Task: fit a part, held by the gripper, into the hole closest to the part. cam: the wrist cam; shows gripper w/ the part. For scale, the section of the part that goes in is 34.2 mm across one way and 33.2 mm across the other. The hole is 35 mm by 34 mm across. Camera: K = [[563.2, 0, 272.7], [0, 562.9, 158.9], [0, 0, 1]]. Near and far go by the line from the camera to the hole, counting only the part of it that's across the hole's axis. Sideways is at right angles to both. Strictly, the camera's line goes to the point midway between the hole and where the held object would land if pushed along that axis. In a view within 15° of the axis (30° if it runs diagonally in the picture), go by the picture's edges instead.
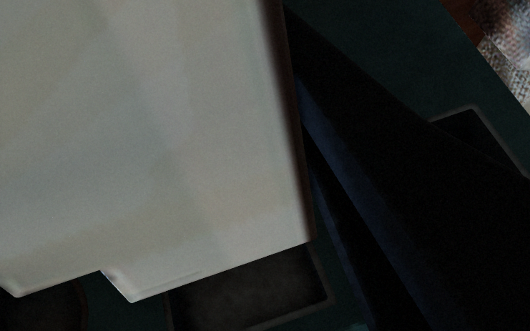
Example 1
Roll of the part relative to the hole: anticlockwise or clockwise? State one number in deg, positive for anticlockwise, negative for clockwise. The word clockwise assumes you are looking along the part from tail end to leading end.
0
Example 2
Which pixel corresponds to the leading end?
[204, 194]
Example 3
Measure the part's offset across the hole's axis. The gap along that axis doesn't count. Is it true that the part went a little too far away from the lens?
No
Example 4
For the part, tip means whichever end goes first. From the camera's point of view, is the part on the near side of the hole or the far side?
The near side.
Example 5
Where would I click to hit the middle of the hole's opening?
[233, 255]
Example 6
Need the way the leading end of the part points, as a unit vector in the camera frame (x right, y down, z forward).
[0.14, 0.57, 0.81]
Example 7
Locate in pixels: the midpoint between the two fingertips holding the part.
[102, 84]
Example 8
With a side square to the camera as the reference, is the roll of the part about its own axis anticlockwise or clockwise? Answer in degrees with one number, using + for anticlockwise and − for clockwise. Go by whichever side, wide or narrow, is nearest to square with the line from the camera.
-8
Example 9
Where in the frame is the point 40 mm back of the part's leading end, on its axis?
[131, 33]
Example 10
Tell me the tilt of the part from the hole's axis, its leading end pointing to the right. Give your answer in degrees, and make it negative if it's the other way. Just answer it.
0
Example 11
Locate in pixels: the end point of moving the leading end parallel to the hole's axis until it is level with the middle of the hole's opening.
[235, 262]
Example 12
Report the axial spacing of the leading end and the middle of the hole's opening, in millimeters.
30.3 mm
